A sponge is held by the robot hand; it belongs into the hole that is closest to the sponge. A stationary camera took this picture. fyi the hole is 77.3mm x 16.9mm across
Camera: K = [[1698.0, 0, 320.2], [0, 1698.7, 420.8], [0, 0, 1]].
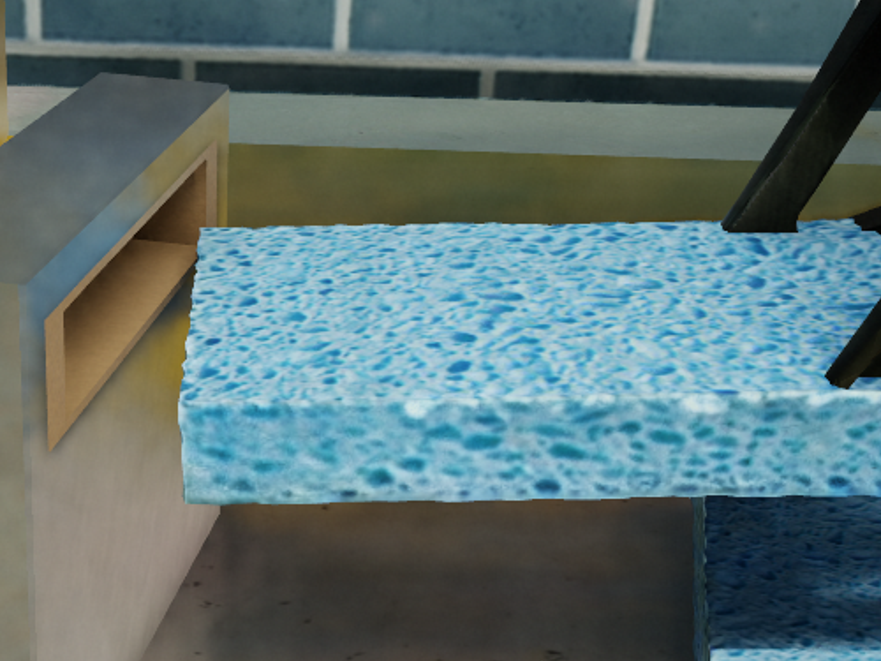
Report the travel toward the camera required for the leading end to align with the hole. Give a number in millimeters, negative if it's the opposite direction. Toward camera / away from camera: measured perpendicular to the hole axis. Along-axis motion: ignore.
-0.5
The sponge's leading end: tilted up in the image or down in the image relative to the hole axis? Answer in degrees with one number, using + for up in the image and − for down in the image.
-7
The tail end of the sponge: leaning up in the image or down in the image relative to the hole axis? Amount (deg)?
up, 7 deg
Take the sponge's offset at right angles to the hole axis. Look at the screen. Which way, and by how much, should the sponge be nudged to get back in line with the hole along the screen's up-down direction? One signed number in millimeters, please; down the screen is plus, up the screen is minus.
-11.1 mm
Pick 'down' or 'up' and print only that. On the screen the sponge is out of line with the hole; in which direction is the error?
down
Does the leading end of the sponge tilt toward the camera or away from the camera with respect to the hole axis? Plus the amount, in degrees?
toward, 12 deg
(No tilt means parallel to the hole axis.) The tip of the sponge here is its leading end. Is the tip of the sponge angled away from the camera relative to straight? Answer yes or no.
no
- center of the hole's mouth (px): (144, 274)
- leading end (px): (188, 349)
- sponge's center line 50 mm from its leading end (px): (502, 346)
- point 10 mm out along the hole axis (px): (205, 281)
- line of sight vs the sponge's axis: 88 deg
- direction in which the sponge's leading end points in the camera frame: [-1.00, 0.01, -0.04]
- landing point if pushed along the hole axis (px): (135, 343)
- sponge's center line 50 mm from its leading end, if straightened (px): (503, 387)
